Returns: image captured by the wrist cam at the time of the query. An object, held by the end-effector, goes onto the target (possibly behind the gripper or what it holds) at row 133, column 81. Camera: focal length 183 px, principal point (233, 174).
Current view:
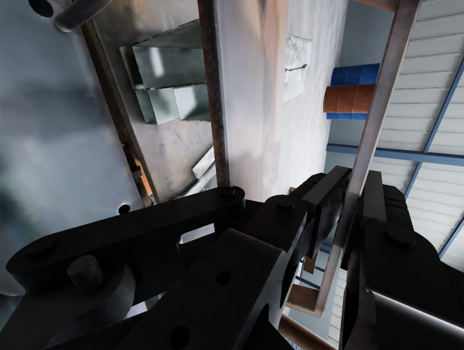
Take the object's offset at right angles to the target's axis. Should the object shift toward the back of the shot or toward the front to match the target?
Toward the front
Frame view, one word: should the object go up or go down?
up
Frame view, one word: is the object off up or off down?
down
